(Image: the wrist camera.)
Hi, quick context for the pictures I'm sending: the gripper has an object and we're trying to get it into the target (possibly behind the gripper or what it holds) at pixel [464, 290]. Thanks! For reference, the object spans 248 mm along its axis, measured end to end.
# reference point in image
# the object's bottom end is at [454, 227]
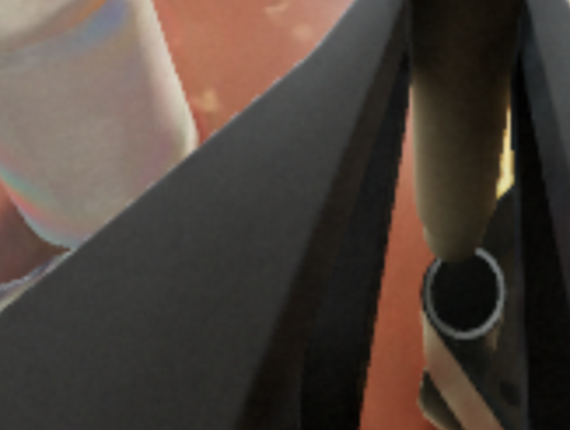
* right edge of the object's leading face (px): [484, 229]
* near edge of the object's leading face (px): [451, 263]
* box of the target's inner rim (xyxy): [432, 253, 497, 329]
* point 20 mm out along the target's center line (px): [468, 246]
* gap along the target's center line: 6.3 mm
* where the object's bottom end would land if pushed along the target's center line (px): [453, 241]
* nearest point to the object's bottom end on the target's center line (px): [466, 277]
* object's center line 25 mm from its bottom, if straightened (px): [457, 167]

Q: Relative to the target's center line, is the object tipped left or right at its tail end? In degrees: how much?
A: 0°

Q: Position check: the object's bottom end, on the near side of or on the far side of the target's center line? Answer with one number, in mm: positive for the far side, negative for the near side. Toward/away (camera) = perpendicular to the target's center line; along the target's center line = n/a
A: +9.3

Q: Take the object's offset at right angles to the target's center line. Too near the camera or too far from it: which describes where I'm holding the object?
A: Too far from it.

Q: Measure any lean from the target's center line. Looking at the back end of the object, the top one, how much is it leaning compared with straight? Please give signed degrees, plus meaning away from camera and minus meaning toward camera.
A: -5°

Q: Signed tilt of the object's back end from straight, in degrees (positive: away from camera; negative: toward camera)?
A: -5°
